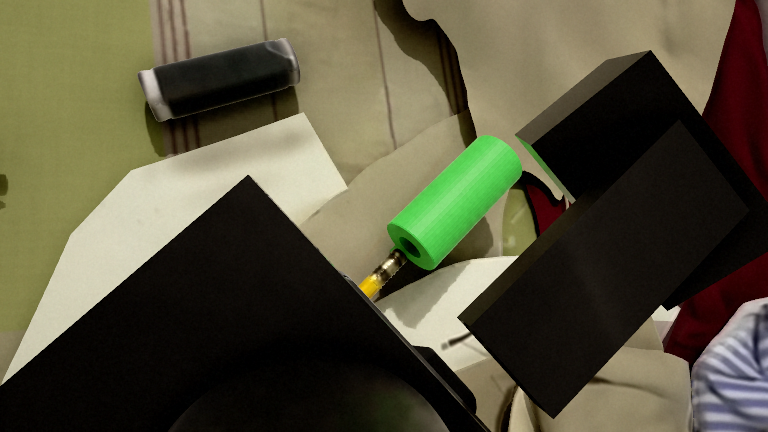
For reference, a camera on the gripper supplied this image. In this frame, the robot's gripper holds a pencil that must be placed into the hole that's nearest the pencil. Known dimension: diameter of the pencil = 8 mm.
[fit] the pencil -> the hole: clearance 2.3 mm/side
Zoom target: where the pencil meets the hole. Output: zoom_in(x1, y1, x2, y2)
zoom_in(330, 210, 430, 310)
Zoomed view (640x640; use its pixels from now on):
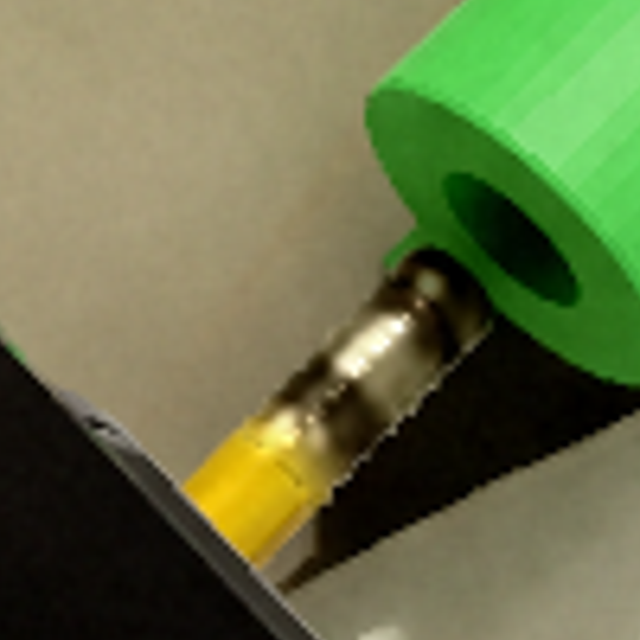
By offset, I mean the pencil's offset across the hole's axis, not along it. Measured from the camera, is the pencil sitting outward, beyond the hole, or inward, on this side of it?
Outward
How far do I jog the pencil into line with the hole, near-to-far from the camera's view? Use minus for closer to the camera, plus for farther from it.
-7 mm
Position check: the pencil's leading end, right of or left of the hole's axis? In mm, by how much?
Left, 1 mm
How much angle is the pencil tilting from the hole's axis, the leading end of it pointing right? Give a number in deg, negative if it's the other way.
-1
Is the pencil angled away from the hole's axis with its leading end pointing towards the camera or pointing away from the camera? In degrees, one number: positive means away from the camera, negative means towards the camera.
2
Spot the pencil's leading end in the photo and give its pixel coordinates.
(457, 281)
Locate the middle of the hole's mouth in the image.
(510, 239)
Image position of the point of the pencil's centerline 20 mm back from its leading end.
(263, 483)
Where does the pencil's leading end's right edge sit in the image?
(498, 321)
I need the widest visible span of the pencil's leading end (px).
112 px
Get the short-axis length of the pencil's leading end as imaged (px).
35 px
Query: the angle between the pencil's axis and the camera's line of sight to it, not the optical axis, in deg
72°
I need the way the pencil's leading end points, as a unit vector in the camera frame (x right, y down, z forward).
[0.67, -0.65, 0.35]
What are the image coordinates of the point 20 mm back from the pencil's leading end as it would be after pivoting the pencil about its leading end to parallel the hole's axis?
(259, 481)
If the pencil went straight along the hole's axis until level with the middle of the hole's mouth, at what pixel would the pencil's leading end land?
(483, 255)
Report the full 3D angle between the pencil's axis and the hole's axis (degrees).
2°
